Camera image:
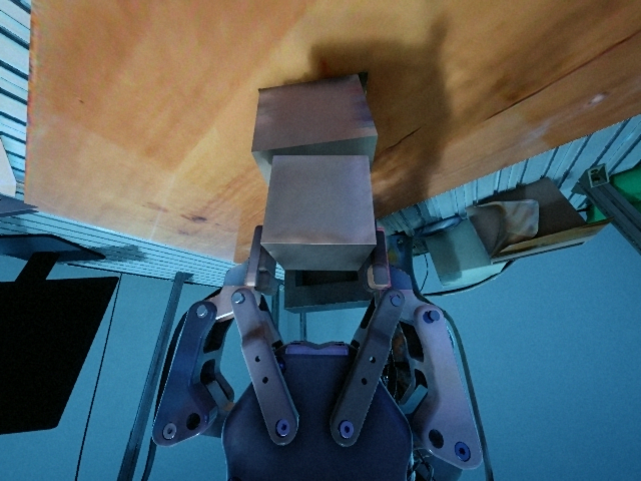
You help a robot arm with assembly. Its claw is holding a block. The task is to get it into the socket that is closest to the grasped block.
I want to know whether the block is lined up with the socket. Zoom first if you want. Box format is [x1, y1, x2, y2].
[250, 150, 440, 340]
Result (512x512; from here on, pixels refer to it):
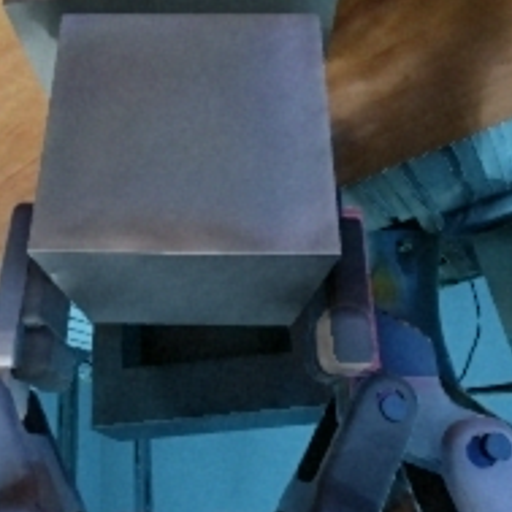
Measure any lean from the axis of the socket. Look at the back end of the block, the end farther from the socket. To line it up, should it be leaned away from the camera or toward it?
Away
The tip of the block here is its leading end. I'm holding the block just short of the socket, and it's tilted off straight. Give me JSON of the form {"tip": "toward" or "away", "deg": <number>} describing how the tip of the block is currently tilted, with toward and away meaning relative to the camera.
{"tip": "away", "deg": 6}
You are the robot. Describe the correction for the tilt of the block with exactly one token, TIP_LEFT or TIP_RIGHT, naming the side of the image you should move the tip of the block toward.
TIP_RIGHT
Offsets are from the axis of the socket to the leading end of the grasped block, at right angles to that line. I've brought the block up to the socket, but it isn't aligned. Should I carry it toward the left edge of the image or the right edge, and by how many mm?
The left edge, 2 mm
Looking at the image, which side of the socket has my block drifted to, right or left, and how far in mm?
Right, 2 mm
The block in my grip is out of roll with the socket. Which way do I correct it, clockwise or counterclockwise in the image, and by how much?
Counterclockwise, by 6°.
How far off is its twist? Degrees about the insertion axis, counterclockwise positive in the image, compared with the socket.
-6
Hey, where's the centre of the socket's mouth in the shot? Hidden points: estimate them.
(199, 281)
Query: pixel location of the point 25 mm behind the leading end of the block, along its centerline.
(190, 195)
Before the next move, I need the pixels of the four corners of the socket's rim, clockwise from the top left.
(120, 221), (268, 203), (292, 351), (121, 368)
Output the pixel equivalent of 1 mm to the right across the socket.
2.6
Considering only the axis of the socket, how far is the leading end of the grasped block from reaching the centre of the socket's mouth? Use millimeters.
Unclear from this far: probably 36 to 56 mm. A closer look would settle it.
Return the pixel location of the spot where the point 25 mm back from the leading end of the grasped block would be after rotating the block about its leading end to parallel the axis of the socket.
(181, 188)
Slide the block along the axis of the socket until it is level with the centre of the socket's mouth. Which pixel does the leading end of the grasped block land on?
(204, 280)
